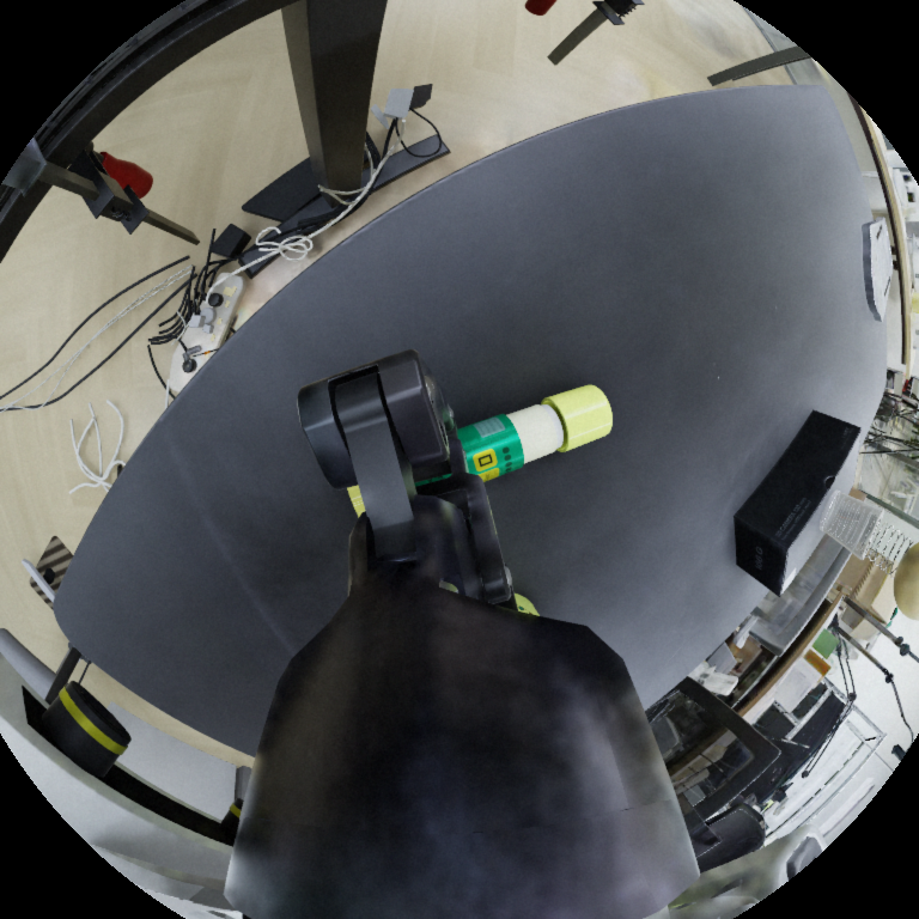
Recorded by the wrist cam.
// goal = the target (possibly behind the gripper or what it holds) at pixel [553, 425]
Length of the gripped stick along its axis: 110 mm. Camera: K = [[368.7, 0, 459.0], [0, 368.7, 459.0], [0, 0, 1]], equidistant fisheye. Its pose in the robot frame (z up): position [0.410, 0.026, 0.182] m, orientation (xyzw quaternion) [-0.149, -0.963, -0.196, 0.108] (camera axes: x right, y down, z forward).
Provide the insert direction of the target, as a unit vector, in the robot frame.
[-1.00, 0.00, 0.00]
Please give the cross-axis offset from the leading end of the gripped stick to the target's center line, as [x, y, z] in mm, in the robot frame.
[0.0, -0.6, 1.5]
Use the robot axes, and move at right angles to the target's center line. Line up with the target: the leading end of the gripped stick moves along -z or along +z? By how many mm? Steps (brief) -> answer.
Move toward the bottom of the picture ≈ 0.1 mm, along [0.00, 0.91, 0.41]
Move to the far side ≈ -1.6 mm, along [0.00, 0.41, -0.91]
z: 0.1 × 0.41 + -1.6 × -0.91 = 1.5 mm
Answer: +z, 1.5 mm
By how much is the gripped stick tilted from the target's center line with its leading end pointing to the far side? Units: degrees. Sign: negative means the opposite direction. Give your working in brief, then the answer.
If it were straight, the gripped stick would be seen about 66° from end-on
It's seen about 65° from end-on
Its tail end leans 66 - 65 = 1° to the near side, so its leading end points to the far side
Answer: 1
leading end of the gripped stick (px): [551, 425]
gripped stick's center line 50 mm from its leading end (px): [466, 457]
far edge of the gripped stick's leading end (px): [543, 428]
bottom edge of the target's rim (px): [562, 449]
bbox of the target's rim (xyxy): [541, 400, 567, 449]
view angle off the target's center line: 66°
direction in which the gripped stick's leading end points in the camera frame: [0.93, -0.34, 0.16]
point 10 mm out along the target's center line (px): [537, 431]
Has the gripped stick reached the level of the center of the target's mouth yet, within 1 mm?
yes
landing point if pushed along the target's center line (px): [552, 425]
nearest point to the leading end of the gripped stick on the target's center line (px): [553, 425]
